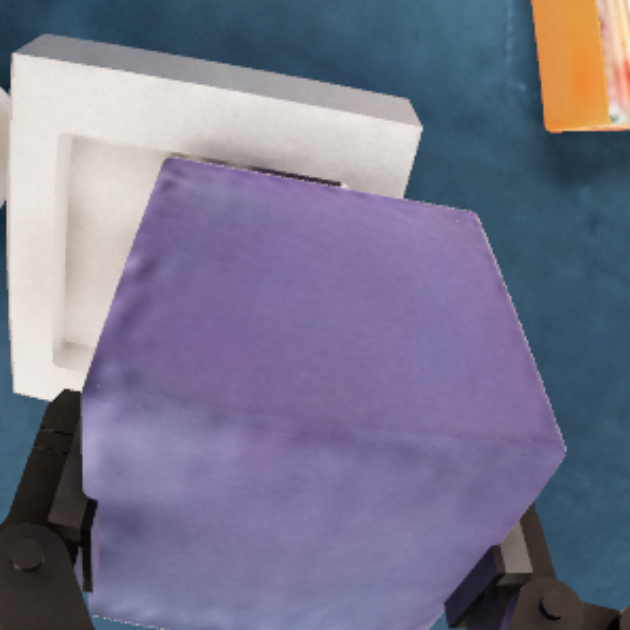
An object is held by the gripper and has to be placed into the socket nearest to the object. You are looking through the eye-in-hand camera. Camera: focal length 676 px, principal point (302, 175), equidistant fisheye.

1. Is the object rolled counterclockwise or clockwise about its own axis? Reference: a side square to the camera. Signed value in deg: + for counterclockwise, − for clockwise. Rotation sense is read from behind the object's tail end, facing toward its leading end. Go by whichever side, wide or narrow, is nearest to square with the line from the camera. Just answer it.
-11

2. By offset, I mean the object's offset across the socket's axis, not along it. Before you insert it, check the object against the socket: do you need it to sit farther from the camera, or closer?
Farther

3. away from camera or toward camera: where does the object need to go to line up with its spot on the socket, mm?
away from camera, 5.2 mm

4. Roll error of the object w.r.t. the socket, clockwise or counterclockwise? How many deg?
Clockwise, 1°

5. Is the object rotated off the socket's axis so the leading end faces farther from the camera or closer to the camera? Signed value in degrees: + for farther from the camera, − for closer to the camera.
-4

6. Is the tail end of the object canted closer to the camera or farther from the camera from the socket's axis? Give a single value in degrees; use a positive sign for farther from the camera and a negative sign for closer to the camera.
4

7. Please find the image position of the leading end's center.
(293, 310)

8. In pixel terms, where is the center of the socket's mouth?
(183, 286)

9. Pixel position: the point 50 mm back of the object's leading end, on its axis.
(291, 476)

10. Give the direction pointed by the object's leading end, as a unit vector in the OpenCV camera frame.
[0.00, -0.47, 0.88]

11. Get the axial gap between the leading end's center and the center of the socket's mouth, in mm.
11.3 mm

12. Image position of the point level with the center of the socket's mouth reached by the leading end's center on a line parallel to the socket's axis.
(293, 285)
